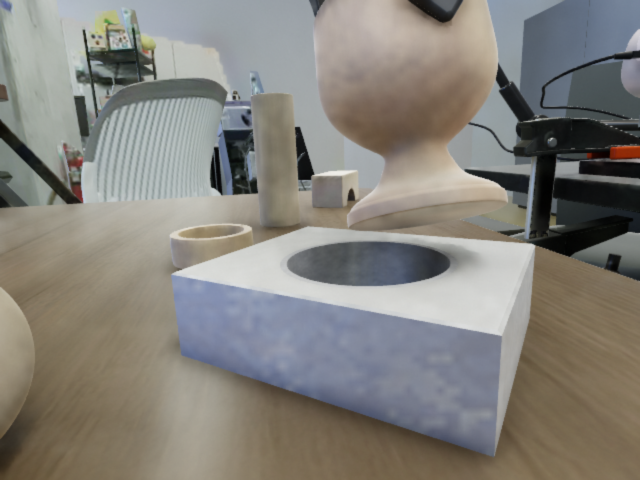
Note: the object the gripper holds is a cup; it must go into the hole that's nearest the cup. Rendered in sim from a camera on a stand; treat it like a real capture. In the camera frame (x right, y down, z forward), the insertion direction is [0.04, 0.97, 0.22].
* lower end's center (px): (424, 218)
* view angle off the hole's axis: 74°
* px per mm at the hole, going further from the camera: 1.0
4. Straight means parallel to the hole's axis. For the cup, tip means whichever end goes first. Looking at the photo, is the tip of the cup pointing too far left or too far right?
It's pointing too far right.
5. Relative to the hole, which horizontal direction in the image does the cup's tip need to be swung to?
Left
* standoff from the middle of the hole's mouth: 11 mm
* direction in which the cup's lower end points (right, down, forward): [0.12, 0.99, -0.10]
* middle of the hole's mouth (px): (366, 259)
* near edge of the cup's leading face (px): (427, 207)
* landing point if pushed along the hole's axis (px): (424, 259)
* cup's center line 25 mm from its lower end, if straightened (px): (426, 121)
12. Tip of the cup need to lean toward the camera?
No
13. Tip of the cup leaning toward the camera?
Yes
